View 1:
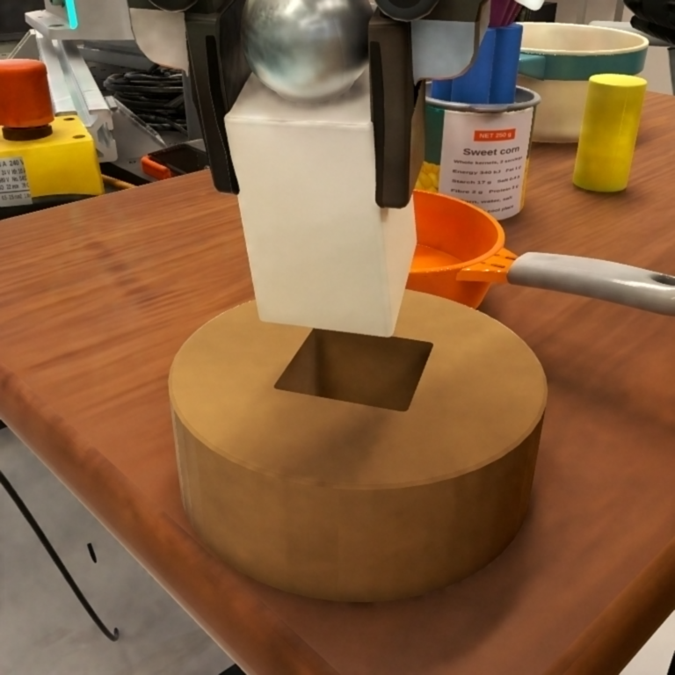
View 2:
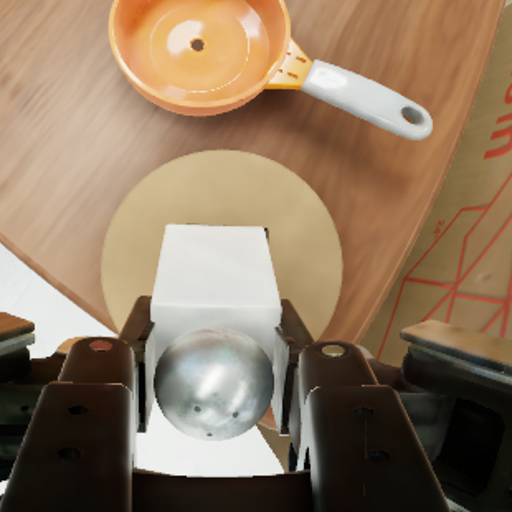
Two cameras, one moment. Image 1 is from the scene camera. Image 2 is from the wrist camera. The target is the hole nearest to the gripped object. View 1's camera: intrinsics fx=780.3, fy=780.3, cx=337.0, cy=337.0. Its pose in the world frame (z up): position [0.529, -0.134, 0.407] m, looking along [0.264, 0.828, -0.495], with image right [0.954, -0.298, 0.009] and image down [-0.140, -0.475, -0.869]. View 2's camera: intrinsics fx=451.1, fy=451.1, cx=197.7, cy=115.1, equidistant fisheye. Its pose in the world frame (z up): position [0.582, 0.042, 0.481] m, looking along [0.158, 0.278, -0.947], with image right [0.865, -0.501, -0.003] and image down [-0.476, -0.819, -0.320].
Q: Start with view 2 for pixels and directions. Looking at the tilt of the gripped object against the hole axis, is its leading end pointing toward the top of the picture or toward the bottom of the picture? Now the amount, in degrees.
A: 21° up

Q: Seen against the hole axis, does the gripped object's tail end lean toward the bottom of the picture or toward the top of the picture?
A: down

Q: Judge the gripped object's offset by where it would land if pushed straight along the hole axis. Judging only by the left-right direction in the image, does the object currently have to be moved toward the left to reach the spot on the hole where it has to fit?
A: No

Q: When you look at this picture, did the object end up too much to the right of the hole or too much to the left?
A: left

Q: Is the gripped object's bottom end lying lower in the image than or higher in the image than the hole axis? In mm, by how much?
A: 0 mm

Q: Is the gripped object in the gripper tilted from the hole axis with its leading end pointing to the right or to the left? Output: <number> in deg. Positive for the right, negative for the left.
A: +1

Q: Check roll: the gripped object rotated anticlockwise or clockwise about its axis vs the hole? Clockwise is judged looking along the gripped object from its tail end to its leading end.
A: anticlockwise

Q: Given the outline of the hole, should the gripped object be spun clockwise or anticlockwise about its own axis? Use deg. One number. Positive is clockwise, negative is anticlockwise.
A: +2
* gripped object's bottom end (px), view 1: (340, 280)
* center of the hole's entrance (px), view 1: (357, 364)
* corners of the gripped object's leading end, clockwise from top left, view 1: (295, 229), (417, 241), (392, 339), (258, 322)
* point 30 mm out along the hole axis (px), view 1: (359, 262)
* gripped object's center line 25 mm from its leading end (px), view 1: (330, 205)
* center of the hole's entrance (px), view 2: (223, 269)
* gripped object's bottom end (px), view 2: (213, 271)
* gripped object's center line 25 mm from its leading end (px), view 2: (213, 301)
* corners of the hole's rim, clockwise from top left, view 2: (183, 222), (269, 227), (263, 314), (176, 309)
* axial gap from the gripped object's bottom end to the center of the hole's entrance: 25 mm
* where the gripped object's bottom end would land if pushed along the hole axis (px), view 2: (211, 270)
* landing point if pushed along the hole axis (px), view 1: (339, 362)

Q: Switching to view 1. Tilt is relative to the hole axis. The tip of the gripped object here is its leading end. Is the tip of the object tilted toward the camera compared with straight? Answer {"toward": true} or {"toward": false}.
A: {"toward": false}
